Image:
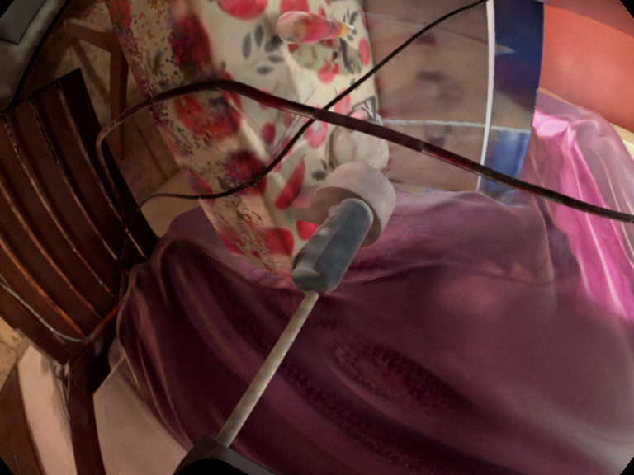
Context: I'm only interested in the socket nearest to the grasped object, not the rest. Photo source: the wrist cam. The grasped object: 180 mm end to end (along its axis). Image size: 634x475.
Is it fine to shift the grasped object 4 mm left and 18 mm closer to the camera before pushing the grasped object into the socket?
No. That move goes the wrong way. Swing the grasped object's tail end 13.8° farther from the camera, pivoting on its leading end. Shift the grasped object 4 mm left and 18 mm farther from the camera. Then guide it straight in.

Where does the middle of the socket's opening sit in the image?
(344, 219)

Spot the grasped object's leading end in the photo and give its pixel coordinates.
(357, 211)

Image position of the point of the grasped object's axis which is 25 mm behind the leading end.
(342, 234)

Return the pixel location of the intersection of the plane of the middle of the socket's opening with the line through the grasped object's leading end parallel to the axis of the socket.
(360, 206)

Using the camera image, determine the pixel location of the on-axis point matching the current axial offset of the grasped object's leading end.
(340, 224)

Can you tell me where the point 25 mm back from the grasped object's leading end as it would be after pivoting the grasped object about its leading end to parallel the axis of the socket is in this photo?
(338, 241)
